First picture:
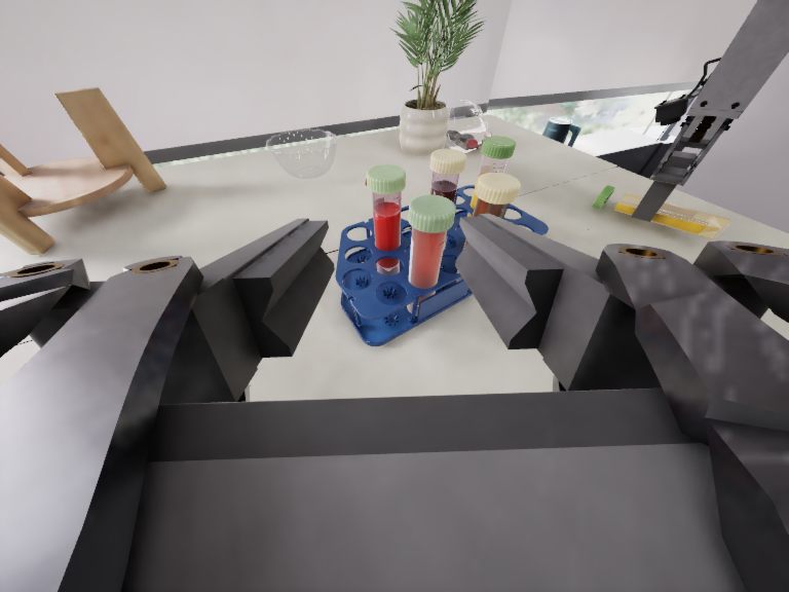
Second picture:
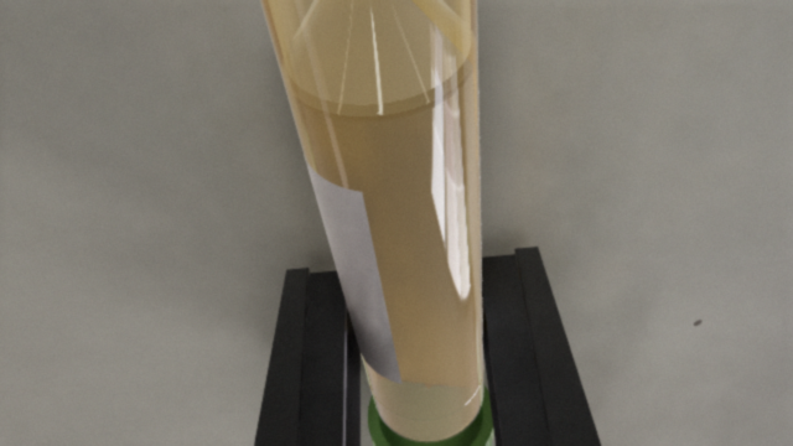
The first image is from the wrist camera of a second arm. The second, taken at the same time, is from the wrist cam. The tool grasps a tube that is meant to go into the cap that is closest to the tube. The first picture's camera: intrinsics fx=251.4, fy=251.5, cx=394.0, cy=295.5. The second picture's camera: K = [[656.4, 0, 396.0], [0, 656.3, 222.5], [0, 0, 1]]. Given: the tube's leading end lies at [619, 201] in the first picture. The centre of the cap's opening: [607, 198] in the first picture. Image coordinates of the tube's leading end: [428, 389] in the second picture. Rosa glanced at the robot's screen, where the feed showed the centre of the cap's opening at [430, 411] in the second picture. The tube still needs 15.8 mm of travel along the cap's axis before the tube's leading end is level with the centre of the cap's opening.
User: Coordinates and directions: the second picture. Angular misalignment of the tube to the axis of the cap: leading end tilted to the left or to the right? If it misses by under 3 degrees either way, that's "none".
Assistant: none
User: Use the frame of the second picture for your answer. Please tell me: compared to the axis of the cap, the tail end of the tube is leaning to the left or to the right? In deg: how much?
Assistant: 1 degree left
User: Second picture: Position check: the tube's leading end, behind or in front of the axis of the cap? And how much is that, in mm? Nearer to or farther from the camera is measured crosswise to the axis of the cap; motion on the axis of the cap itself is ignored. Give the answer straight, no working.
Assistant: 3 mm in front
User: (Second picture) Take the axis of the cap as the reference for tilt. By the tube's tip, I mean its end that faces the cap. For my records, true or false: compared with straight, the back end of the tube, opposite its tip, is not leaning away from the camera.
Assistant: True
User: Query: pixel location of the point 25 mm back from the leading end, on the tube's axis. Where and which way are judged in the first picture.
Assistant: [639, 206]
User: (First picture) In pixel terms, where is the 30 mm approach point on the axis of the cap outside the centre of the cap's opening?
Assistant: [628, 206]
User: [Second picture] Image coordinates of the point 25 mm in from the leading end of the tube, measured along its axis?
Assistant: [420, 337]
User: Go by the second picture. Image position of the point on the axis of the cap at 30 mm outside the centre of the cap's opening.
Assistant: [423, 347]
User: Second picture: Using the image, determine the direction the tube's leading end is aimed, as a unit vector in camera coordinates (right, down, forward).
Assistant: [0.11, 0.65, 0.75]
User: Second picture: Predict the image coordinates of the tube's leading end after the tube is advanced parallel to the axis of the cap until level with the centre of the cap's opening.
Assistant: [431, 421]
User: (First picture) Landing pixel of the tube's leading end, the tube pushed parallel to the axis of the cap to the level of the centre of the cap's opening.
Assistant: [608, 197]
